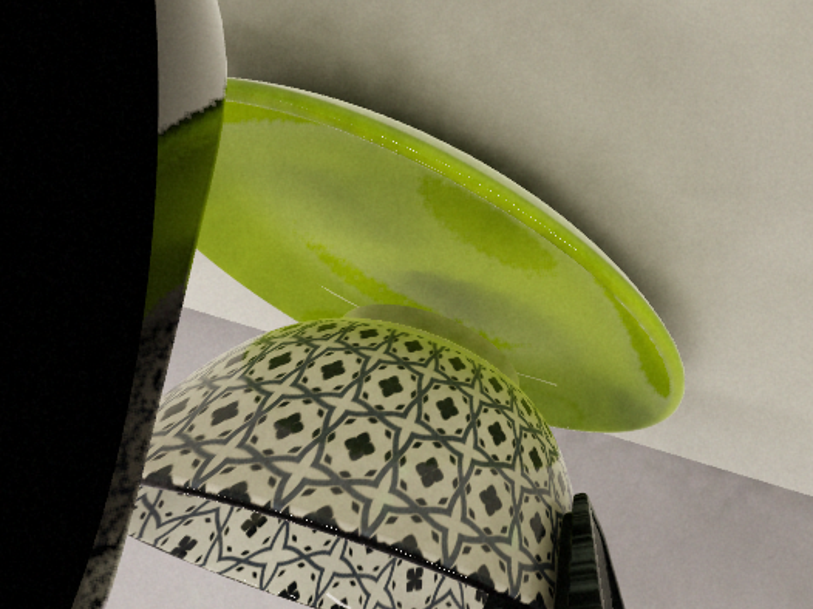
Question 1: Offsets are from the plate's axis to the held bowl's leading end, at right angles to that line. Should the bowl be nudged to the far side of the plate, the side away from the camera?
No
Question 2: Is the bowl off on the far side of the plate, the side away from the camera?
Yes
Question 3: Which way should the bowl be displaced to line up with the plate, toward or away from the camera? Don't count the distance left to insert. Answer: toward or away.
toward
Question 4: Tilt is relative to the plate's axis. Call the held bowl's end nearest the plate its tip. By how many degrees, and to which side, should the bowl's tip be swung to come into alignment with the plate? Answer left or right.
2.9 degrees, right
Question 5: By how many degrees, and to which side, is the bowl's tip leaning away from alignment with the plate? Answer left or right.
2.9 degrees, left
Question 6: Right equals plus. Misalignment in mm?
11 mm
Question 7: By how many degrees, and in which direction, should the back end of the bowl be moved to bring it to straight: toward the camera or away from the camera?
14.0°, away from the camera
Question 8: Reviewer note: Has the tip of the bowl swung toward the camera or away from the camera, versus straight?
The tip has swung 14.0° away from the camera.
